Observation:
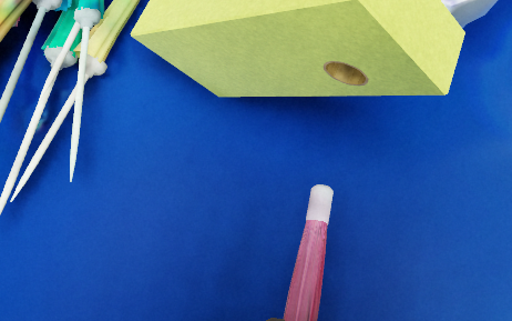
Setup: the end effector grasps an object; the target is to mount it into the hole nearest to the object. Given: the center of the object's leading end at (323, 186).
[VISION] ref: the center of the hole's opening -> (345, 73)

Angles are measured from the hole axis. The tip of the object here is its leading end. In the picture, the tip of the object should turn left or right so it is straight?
right

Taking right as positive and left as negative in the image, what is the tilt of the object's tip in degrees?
-9.8°

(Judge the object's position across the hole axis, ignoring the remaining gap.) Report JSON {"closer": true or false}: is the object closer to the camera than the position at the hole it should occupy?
{"closer": true}

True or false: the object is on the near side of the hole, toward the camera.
True

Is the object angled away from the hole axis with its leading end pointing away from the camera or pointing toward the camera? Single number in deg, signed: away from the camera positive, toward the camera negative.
4.3

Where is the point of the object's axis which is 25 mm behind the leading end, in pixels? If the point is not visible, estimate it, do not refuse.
(302, 304)

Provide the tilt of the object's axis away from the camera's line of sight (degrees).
73.5°

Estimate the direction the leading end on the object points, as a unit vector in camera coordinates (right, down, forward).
[0.16, -0.87, 0.46]

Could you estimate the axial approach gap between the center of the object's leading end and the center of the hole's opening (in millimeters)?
29 mm

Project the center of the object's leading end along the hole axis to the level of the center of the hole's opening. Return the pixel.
(363, 75)
